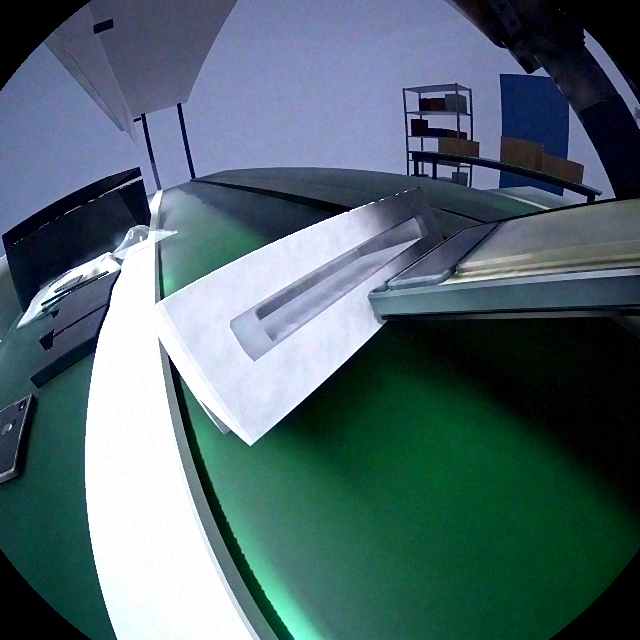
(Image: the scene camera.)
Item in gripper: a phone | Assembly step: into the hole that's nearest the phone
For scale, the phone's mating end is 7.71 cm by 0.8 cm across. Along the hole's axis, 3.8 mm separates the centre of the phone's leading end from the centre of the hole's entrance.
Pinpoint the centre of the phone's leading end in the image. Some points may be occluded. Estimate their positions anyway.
(429,262)
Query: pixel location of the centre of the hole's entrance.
(366,260)
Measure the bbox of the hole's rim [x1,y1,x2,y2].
[253, 217, 423, 344]
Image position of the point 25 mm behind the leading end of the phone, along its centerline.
(489,251)
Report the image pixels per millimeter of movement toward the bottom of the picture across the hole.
3.3
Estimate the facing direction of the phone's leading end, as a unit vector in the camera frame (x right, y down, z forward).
[-0.54, 0.01, 0.84]
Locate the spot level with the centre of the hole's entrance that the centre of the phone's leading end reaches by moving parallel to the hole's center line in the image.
(420,264)
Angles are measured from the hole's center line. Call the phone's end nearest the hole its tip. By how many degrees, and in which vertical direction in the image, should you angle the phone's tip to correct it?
2° down
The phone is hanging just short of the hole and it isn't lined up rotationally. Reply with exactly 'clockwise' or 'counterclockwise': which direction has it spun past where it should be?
clockwise
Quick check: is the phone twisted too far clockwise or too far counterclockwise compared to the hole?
clockwise
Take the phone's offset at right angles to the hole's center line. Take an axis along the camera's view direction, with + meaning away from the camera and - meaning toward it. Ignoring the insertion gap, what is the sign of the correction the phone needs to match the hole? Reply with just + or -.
-
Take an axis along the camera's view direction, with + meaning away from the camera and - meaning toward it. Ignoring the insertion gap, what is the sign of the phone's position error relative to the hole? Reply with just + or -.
+
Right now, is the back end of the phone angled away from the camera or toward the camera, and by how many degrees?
Toward the camera, 5 degrees
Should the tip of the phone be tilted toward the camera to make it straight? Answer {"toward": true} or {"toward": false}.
{"toward": true}
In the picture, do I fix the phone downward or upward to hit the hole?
Fix it upward in the picture.
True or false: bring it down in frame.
False
